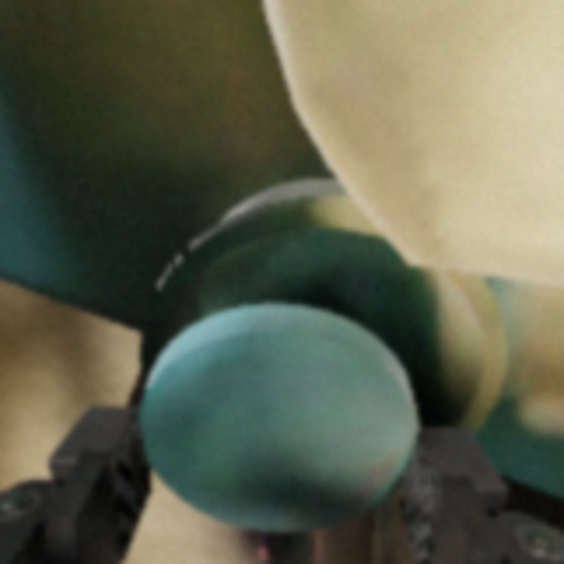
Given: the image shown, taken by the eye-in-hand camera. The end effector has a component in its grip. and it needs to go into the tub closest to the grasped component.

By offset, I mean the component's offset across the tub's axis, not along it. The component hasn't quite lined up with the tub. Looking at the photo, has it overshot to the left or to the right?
It has overshot to the left.

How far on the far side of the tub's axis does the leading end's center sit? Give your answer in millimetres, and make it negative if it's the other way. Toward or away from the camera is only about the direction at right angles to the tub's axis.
-7.1

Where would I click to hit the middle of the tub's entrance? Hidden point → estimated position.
(316, 377)

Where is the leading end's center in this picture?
(278, 406)

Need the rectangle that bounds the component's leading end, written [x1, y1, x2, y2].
[153, 299, 407, 487]

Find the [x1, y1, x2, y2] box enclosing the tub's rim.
[160, 228, 484, 485]

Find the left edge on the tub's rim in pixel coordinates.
(159, 371)

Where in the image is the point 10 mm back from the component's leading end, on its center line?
(275, 449)

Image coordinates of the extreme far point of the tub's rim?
(310, 485)

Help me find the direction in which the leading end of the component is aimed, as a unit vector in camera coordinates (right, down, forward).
[0.07, -0.62, 0.78]

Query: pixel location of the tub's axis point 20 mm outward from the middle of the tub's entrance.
(316, 449)

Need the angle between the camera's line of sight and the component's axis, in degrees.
43°

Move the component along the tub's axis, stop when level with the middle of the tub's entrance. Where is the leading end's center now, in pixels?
(282, 347)

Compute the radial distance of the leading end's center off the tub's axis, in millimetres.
9.9 mm
